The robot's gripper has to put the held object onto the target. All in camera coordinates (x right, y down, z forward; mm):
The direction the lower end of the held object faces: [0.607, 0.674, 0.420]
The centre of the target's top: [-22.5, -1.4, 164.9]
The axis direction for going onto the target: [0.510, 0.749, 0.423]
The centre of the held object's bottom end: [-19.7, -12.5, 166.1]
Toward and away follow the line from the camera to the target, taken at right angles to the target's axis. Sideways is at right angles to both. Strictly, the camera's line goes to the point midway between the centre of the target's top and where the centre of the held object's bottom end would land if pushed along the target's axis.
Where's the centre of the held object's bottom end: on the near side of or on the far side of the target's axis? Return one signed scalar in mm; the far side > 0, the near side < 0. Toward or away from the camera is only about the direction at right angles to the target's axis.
3.6

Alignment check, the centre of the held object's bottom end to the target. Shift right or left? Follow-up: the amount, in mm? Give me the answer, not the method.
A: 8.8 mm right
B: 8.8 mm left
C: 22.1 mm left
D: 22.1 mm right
B

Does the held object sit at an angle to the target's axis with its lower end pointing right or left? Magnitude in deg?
right, 7 deg
